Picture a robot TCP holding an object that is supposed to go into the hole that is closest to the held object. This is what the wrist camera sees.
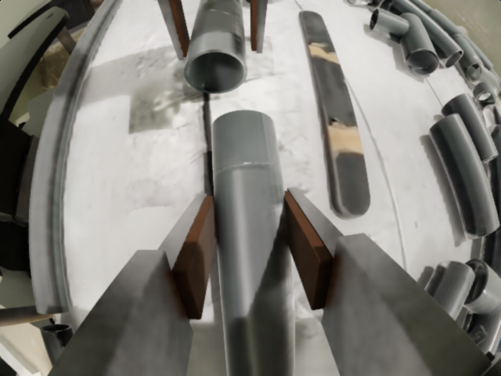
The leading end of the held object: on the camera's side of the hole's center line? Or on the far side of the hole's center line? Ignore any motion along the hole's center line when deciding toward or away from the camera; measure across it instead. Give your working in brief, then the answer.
Leading end at (242, 127), hole at (215, 73)
Gap along the axis ≈ 35.3 mm
Pushed straight in, it lands at (240, 71)
Its miss has a component of 1.6 px towards the camera
Scale that way ≈ 1.35 px/mm
Offset = 1.6 / 1.35 = 1.2 mm
So: camera's side

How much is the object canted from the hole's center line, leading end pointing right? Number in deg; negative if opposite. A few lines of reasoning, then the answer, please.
Leading end at (242, 127)
50 mm back along its center line: (251, 249)
If it were straight, that would be at (249, 249)
The difference has a component of 1.5 px right
At about 2.72 px/mm, that's 1.5 / 2.72 = 0.6 mm
Its tail end leans asin(0.6 / 50) = 1° that way, so its leading end points left
So: -1

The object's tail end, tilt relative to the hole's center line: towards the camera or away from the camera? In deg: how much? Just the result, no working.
1° away
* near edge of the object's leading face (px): (244, 109)
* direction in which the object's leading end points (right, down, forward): [-0.07, -0.97, 0.25]
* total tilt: 1°
